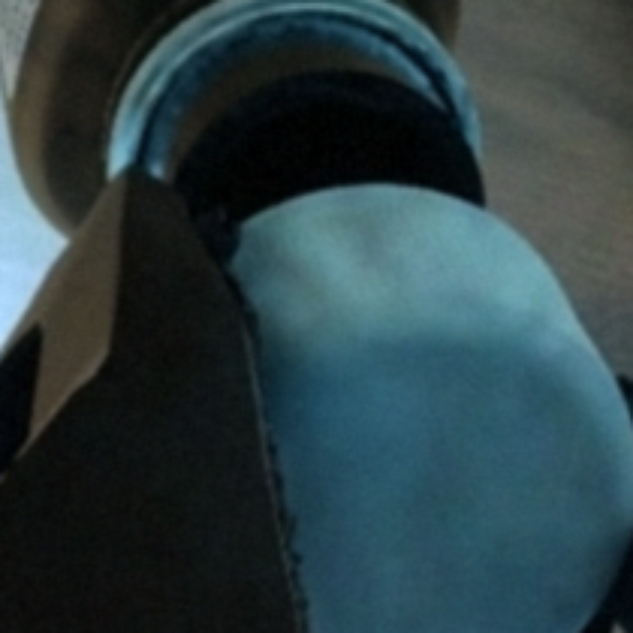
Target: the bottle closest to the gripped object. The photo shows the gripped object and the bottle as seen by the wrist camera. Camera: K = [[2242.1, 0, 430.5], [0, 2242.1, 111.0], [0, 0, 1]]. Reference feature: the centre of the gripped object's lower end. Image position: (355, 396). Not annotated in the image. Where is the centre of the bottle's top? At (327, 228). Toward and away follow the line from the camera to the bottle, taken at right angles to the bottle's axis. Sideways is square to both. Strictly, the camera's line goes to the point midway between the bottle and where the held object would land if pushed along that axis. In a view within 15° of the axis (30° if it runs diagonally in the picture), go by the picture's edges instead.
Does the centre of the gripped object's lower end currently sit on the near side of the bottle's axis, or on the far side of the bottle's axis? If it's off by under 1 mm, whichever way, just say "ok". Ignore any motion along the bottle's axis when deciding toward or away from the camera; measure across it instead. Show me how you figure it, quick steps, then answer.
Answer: Leading end at (355, 396), bottle at (327, 228)
Gap along the axis ≈ 23.2 mm
Pushed straight on, it lands at (294, 250)
Its miss has a component of 6.8 px to the far side
Scale that way ≈ 12.27 px/mm
Offset = 6.8 / 12.27 = 0.6 mm
=> ok
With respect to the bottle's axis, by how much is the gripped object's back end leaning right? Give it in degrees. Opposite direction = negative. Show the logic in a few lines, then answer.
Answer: Leading end at (355, 396)
10 mm back along its center line: (389, 475)
If it were straight, that would be at (388, 474)
The difference has a component of 0.9 px right
At about 16.74 px/mm, that's 0.9 / 16.74 = 0.1 mm
Its back end leans asin(0.1 / 10) = 1° that way, so its leading end points left
=> 1
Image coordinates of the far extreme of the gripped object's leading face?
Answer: (434, 572)
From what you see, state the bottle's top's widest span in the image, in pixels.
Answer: 330
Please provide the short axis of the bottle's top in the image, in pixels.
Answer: 292
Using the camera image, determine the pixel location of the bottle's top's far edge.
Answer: (385, 362)
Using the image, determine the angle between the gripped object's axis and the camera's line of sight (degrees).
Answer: 31
